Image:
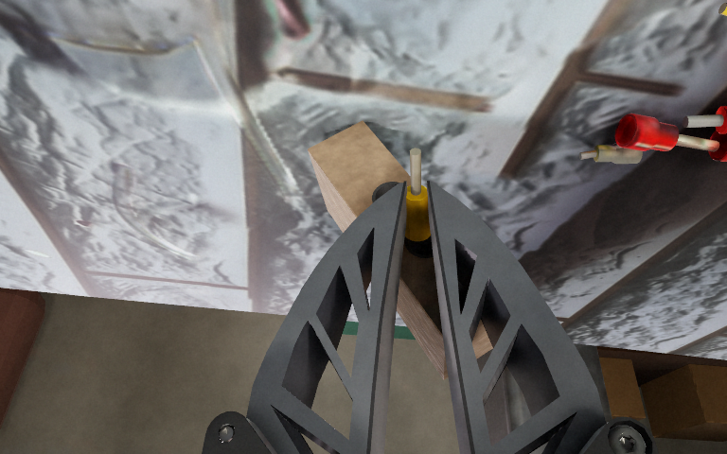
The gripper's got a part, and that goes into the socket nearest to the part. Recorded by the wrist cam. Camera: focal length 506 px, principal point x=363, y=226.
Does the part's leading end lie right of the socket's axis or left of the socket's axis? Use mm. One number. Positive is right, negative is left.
-1.9

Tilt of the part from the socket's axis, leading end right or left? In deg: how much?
Left, 0.5 degrees

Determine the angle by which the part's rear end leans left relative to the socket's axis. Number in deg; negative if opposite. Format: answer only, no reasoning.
-0.5

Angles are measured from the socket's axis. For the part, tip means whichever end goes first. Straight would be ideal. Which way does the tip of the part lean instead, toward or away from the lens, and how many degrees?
Toward the lens, 9.5°

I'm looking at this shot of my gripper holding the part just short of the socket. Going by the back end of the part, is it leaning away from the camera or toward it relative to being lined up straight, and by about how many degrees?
Away from the camera, 9.5°

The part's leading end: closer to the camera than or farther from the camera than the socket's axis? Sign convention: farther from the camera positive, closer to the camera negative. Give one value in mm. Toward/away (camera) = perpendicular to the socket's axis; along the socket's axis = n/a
1.6
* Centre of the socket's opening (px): x=425, y=239
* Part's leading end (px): x=417, y=230
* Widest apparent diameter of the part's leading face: 30 px
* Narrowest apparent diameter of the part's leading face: 22 px
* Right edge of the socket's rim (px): x=443, y=239
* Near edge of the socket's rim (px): x=426, y=255
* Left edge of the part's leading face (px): x=402, y=231
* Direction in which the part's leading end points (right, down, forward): [0.11, 0.66, 0.74]
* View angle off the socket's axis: 30.7 degrees
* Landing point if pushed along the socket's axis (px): x=418, y=235
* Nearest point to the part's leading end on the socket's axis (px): x=425, y=235
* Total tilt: 9.5 degrees
